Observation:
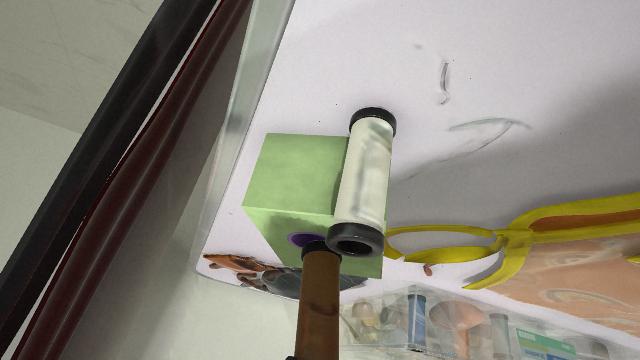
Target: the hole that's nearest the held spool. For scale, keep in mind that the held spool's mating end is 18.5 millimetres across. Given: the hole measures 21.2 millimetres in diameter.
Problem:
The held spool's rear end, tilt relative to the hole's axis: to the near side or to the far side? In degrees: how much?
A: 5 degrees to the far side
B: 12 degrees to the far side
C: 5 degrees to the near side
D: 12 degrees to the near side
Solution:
D
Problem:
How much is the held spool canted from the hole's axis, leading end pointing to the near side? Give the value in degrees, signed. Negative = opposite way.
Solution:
-12
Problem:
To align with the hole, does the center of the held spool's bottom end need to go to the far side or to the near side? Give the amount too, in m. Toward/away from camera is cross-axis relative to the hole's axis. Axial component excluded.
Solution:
far side, 0.001 m
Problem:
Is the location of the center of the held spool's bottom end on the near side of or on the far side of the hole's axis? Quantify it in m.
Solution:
near side, 0.001 m
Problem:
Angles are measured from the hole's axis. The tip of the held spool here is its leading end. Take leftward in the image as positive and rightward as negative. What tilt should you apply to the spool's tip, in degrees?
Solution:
-6°
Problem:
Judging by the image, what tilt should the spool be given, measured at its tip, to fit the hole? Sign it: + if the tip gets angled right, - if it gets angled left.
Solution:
6°
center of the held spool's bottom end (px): (322, 250)
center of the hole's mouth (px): (313, 243)
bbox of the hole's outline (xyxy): [291, 233, 336, 251]
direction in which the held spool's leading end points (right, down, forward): [0.05, -0.73, 0.68]
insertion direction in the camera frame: [0.18, -0.84, 0.52]
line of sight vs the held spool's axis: 59 degrees
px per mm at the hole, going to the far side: 0.8
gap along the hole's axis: 0.003 m
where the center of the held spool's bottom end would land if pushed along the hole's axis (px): (323, 244)
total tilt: 13 degrees
